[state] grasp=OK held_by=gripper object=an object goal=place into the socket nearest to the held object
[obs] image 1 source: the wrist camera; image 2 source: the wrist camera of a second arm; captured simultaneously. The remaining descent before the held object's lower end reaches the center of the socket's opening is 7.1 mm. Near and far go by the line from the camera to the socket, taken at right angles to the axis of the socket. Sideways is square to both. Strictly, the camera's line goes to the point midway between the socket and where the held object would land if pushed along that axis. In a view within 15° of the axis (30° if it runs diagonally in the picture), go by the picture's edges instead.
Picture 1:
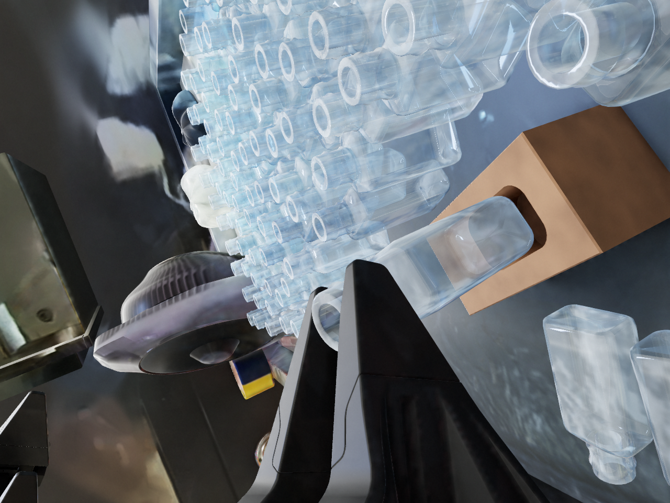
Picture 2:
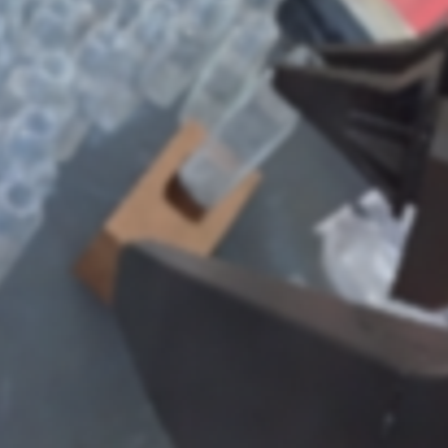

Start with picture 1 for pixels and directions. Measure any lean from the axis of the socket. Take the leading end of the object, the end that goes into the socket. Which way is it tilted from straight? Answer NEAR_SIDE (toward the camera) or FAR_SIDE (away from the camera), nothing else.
FAR_SIDE
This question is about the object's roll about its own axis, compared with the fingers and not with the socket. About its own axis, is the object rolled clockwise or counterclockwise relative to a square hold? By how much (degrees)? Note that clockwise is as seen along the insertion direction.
1° counterclockwise
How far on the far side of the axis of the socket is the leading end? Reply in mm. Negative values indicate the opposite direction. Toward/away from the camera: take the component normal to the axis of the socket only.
+0.4
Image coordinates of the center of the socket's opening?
[503, 230]
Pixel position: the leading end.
[489, 236]
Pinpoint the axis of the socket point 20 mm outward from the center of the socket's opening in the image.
[463, 248]
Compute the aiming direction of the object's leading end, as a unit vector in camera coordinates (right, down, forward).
[0.73, -0.31, 0.61]
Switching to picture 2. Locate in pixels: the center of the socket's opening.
[197, 186]
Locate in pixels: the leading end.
[202, 179]
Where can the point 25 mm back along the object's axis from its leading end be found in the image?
[235, 146]
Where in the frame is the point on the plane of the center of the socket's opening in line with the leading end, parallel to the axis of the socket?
[196, 187]
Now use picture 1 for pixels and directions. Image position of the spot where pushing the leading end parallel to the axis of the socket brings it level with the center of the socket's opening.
[503, 230]
